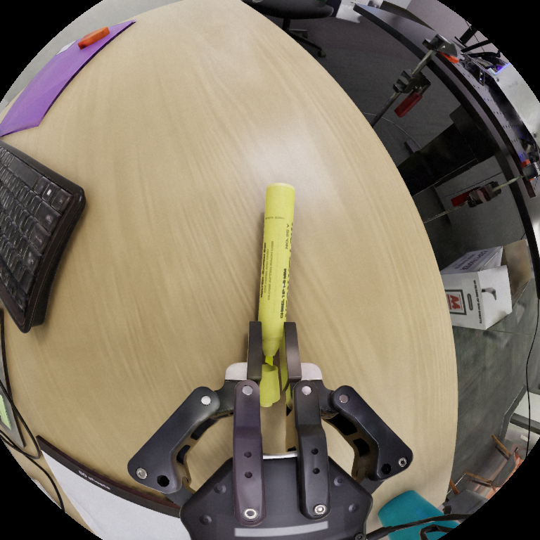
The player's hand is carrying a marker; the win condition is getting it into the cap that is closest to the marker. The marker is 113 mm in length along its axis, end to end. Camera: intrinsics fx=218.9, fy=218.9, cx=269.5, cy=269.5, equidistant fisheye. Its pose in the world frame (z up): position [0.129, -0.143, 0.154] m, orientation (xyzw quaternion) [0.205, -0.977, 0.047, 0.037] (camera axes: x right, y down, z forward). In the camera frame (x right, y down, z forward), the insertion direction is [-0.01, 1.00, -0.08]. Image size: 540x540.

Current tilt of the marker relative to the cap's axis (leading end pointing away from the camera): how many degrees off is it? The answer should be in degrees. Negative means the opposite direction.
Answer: 6

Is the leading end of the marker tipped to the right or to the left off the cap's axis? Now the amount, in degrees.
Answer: left, 3°

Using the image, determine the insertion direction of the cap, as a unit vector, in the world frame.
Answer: [-0.39, 0.92, 0.00]

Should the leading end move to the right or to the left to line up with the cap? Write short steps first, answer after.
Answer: Leading end at (270, 365), cap at (266, 368)
Gap along the axis ≈ 2.2 mm
Pushed straight in, it lands at (270, 368)
Its miss has a component of 3.7 px to the right
Scale that way ≈ 1.55 px/mm
Offset = 3.7 / 1.55 = 2.4 mm
=> left

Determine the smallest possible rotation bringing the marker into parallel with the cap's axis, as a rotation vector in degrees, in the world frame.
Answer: [6, 2, 3]
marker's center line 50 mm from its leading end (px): (275, 288)
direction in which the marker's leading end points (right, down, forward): [-0.07, 1.00, 0.02]
